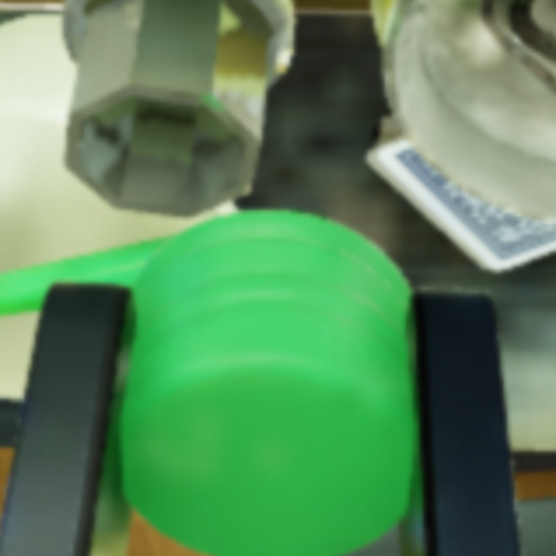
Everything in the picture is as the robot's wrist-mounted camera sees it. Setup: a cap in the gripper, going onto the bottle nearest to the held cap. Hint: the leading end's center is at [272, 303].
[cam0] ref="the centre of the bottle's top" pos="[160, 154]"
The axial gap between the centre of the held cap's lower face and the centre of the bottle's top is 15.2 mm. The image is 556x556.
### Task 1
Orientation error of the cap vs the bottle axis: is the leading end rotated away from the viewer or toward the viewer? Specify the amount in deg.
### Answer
9.0° away

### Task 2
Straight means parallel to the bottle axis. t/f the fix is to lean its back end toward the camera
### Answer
false

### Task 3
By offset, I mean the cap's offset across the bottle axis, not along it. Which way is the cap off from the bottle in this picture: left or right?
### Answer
right

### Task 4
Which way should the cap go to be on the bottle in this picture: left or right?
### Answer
left

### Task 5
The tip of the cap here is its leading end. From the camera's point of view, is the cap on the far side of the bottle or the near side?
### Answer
The far side

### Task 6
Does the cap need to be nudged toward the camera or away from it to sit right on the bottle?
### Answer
Toward it

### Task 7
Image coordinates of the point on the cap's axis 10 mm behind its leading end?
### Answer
[269, 392]

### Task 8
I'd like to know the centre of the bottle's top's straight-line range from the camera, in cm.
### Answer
13.4 cm

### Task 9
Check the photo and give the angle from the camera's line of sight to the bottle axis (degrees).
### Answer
49.9

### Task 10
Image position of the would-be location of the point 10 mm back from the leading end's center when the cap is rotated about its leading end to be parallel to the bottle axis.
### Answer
[267, 403]
